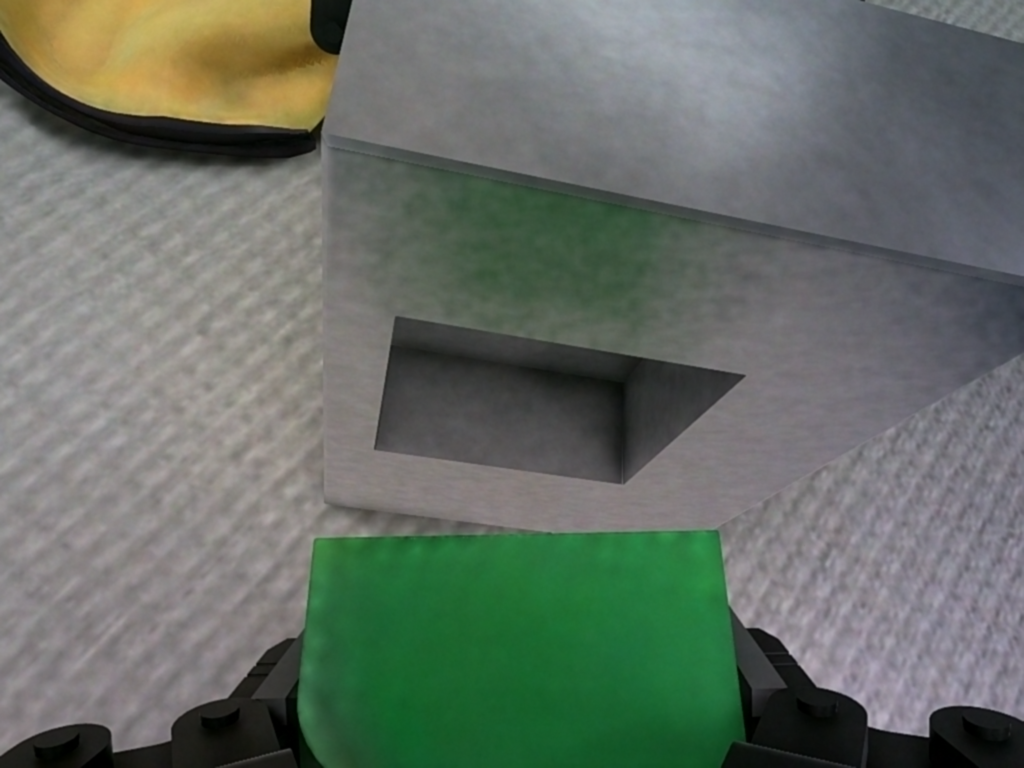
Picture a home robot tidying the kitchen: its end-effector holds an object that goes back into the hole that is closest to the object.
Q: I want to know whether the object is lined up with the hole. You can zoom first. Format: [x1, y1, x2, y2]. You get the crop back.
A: [120, 138, 750, 768]
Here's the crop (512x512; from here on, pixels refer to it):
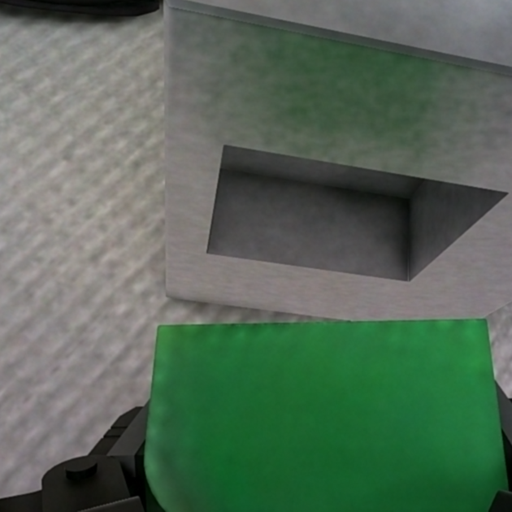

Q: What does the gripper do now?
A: Swing the object's back end 4.4 degrees left, pivoting on its leading end. Turn it 14.7 degrees clockwise, as seen from its back end. Shift the object 0.6 mm right. Then guide it straight in.

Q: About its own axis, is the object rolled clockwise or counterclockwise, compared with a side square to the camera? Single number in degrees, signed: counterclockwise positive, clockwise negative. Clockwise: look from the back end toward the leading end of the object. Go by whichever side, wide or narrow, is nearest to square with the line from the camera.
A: +1.6

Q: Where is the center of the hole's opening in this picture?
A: (335, 227)

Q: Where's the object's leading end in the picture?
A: (325, 355)

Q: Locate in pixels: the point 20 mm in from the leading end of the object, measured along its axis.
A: (327, 447)

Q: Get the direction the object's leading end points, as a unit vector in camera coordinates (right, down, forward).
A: [-0.01, -0.90, 0.43]

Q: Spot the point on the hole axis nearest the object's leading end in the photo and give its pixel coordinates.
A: (328, 355)

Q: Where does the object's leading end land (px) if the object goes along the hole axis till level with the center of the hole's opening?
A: (333, 228)
